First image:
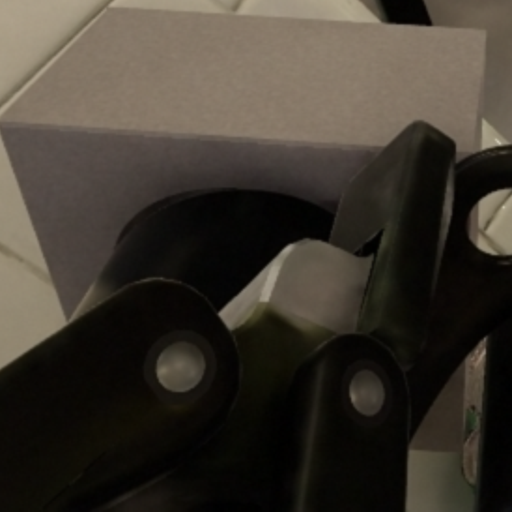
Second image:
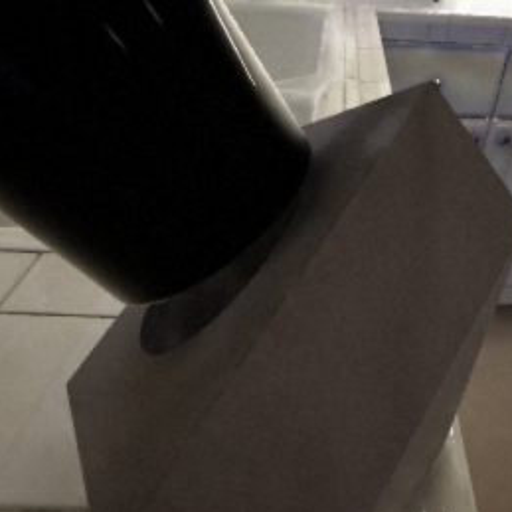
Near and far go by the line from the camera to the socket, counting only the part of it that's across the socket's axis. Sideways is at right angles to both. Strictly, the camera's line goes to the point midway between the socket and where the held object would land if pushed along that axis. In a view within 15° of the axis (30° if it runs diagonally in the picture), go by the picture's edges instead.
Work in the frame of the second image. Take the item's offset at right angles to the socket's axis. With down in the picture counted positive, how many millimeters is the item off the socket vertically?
-6 mm
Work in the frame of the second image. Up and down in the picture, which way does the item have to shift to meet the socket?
Down
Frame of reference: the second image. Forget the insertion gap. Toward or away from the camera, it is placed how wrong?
Too much toward the camera
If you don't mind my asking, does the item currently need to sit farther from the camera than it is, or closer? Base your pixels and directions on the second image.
farther
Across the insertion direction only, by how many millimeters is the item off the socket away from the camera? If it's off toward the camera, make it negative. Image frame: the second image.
-1 mm
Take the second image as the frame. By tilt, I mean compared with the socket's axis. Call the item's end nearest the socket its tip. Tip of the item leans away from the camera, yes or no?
Yes
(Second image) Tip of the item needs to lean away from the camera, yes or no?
No
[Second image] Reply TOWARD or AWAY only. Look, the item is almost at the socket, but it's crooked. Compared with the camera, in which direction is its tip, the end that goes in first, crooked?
AWAY
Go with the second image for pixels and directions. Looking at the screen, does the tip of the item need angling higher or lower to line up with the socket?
Higher
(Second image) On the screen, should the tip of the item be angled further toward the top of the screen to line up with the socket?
Yes
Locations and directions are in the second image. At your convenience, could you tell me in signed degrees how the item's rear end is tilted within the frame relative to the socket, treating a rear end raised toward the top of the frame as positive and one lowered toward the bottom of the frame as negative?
+9°
